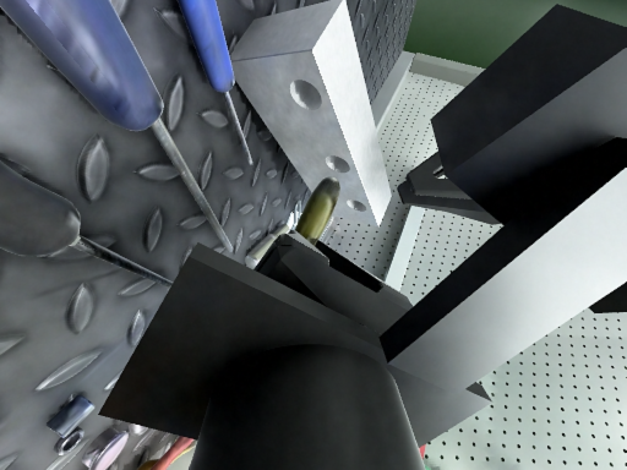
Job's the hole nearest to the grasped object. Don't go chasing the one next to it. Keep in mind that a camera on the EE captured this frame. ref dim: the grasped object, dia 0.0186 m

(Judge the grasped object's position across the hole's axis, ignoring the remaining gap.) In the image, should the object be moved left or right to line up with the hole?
Left

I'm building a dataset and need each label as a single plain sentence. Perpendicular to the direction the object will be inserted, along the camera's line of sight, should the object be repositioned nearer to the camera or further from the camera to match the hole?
It should be repositioned further from the camera.
